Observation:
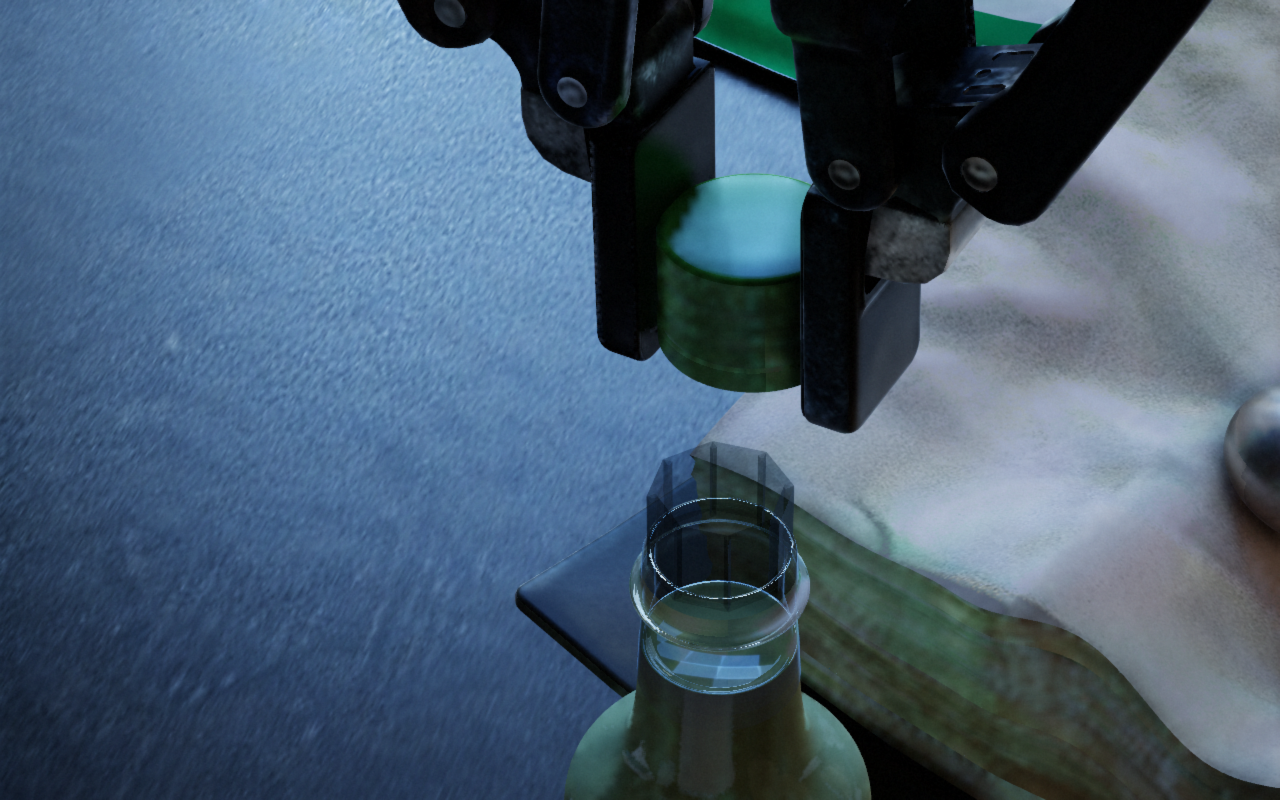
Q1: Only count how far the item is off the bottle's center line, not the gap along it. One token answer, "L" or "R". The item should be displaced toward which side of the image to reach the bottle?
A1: L

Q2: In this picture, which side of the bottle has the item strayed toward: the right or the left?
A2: It has strayed toward the right.

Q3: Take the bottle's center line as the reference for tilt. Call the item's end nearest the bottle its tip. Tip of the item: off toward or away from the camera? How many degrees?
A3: Toward, 4°

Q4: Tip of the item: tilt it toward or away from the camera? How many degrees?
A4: Away, 4°

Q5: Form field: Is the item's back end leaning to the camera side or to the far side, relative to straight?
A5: The back end leans 4° to the far side.

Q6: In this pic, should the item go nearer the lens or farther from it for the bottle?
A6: Farther

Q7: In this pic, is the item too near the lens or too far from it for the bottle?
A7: Too near

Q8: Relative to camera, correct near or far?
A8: Far
